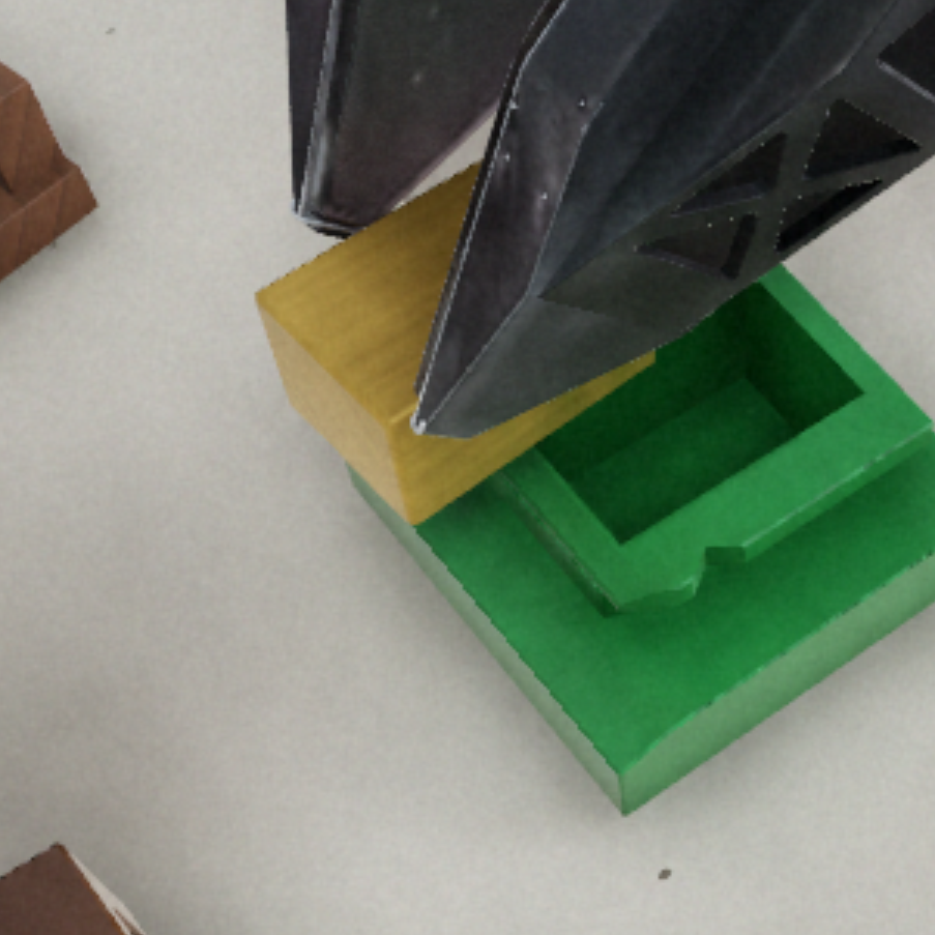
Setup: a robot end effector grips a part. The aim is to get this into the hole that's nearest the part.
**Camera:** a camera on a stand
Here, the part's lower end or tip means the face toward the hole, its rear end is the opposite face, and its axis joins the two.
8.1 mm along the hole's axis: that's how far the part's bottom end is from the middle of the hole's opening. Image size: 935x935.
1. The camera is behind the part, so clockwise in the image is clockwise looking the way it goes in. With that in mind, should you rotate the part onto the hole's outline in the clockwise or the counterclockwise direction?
Rotate it in the clockwise direction.
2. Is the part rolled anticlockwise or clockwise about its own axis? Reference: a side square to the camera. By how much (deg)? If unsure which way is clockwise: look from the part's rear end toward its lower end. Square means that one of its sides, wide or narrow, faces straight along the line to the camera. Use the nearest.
anticlockwise, 32°
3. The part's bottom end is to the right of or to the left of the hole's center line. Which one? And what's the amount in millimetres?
left, 17.5 mm
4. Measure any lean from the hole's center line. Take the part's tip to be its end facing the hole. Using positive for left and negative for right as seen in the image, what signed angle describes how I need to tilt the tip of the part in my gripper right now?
-2°
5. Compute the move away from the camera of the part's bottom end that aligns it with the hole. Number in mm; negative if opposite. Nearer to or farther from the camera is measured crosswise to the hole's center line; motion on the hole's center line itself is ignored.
2.5
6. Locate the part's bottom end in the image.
(478, 383)
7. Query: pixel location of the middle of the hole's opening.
(687, 401)
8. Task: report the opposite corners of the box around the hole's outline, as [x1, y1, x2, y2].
[500, 268, 867, 547]
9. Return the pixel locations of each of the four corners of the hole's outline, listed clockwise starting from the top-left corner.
(500, 409), (748, 268), (867, 393), (620, 547)
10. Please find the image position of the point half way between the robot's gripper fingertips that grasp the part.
(406, 335)
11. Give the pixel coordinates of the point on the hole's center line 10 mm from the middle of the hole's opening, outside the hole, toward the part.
(685, 329)
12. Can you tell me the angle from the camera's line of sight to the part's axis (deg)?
37°
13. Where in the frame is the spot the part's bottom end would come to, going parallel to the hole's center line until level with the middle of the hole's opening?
(490, 439)
